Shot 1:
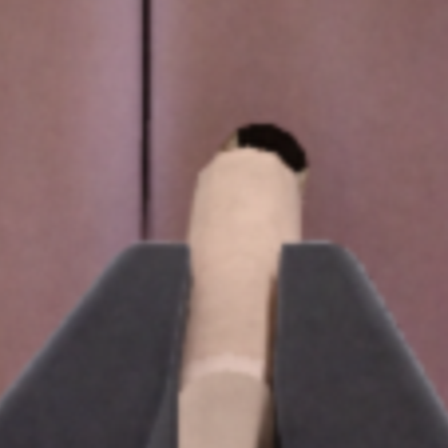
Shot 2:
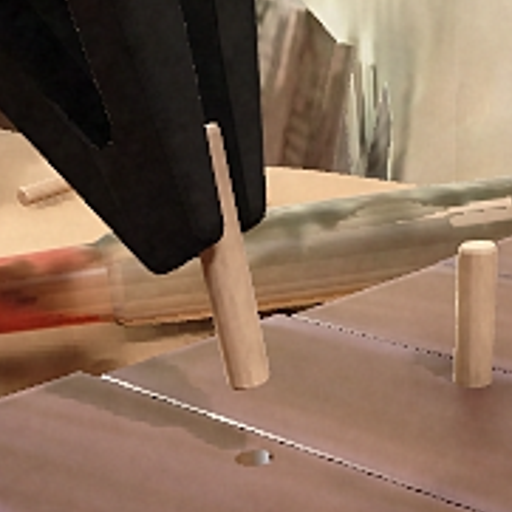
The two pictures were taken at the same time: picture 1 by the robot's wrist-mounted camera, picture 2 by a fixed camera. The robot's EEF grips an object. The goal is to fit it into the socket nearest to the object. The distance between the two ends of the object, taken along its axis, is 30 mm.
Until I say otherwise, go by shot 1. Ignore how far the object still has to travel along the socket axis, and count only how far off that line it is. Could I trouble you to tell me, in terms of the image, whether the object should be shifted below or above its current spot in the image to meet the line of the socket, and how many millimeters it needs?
Below, 0.7 mm
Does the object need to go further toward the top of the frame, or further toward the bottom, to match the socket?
Further toward the bottom
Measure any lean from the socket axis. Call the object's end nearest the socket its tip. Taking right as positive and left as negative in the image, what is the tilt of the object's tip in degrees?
-4°
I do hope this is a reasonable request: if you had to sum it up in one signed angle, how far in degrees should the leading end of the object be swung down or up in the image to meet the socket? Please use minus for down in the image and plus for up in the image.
-6°
